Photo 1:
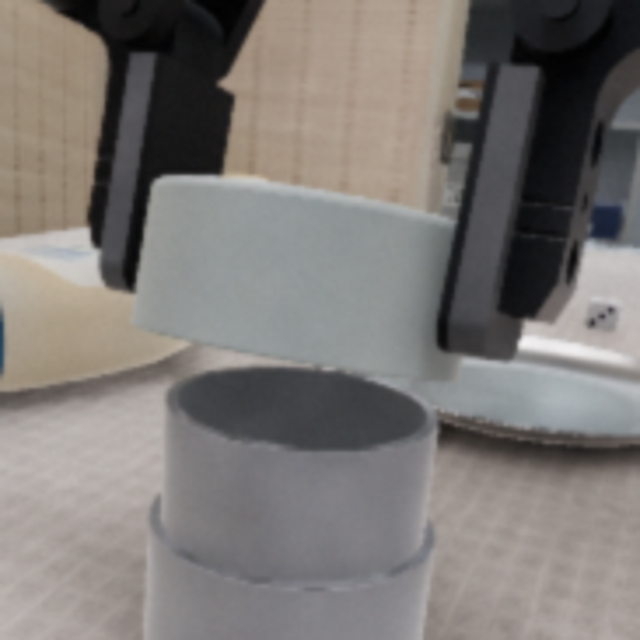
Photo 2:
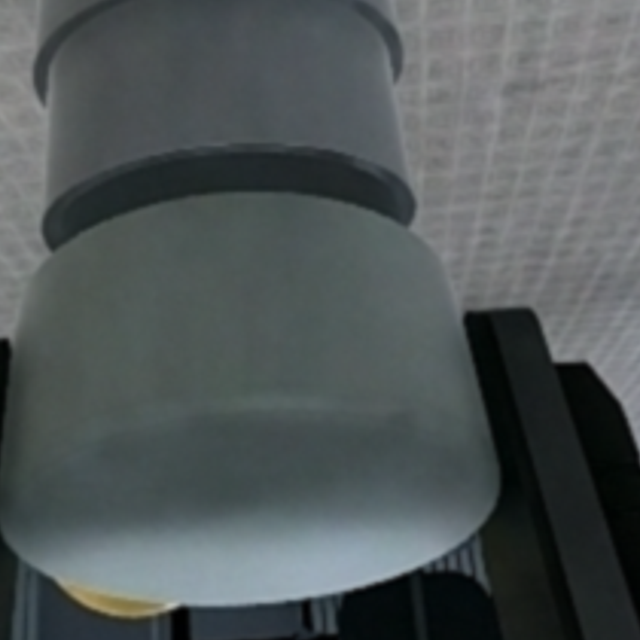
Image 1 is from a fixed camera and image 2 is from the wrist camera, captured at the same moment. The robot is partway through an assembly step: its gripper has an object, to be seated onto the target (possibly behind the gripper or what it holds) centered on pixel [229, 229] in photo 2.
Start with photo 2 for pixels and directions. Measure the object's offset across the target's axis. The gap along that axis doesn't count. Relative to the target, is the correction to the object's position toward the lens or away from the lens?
Toward the lens
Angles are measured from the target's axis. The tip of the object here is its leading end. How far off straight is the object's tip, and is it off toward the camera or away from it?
12.3°, away from the camera
